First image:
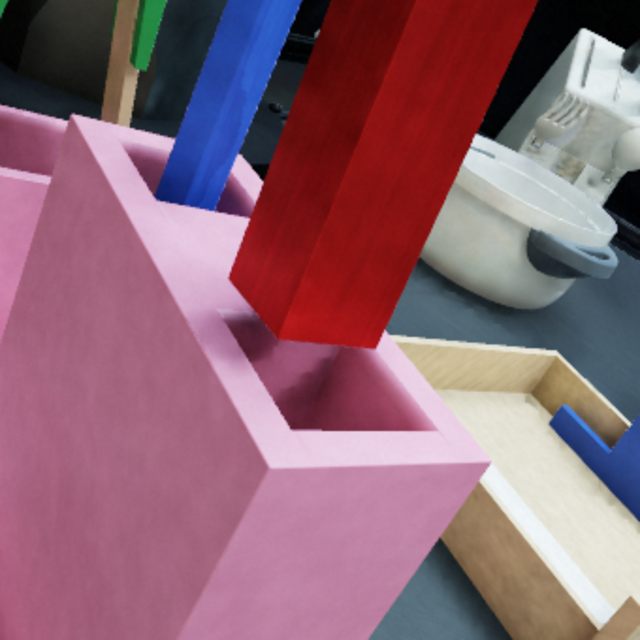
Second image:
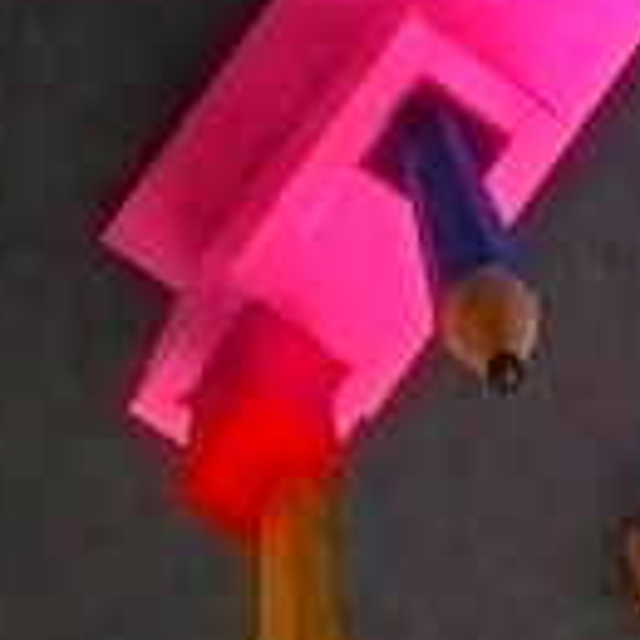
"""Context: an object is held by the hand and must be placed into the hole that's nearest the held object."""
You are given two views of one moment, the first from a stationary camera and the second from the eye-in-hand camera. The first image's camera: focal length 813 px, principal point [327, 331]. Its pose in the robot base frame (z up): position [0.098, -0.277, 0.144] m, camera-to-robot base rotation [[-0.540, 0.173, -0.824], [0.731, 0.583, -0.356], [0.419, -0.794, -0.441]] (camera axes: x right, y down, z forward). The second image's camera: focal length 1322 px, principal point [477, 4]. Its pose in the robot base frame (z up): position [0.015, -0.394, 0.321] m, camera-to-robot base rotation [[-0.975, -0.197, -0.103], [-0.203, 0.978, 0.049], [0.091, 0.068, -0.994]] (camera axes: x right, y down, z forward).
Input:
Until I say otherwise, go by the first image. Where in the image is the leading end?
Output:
[300, 314]
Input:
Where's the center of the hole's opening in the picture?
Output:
[327, 369]
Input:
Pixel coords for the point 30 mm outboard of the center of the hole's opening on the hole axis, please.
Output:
[440, 160]
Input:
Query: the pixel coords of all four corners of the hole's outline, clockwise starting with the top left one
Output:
[221, 310], [353, 324], [434, 428], [293, 427]
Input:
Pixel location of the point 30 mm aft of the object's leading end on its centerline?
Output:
[396, 85]
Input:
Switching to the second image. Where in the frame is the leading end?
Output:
[263, 356]
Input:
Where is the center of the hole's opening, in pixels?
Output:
[265, 383]
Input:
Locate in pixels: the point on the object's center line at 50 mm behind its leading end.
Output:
[260, 449]
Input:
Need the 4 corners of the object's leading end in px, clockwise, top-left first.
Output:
[254, 294], [325, 344], [272, 418], [200, 368]
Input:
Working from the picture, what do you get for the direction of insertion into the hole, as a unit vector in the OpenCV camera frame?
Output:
[-0.09, -0.07, 0.99]
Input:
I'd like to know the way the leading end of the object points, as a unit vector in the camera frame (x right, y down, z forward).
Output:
[-0.15, 0.02, 0.99]
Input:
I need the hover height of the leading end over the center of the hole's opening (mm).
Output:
4.5 mm
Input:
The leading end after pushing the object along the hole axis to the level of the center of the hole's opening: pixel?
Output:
[265, 347]
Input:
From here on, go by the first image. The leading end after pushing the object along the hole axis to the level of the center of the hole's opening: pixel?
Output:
[286, 342]
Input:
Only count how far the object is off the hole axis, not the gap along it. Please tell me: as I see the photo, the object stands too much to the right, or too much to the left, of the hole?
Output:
Too much to the left
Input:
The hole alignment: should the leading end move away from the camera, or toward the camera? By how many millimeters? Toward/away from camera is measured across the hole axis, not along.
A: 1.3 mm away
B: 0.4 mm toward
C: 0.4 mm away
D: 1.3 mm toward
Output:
D
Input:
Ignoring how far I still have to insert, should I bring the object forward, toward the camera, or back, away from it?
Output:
I should bring it forward.
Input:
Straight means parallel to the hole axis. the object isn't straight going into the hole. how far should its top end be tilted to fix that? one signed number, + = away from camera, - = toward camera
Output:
-4°
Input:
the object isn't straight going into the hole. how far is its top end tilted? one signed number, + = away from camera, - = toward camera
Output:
+4°
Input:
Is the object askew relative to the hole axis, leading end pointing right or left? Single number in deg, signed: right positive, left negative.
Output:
4
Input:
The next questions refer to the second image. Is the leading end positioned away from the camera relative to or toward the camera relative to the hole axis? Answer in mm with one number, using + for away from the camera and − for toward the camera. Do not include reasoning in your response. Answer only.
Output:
-6.2
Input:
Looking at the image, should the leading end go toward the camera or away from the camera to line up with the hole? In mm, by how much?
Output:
away, 6.2 mm
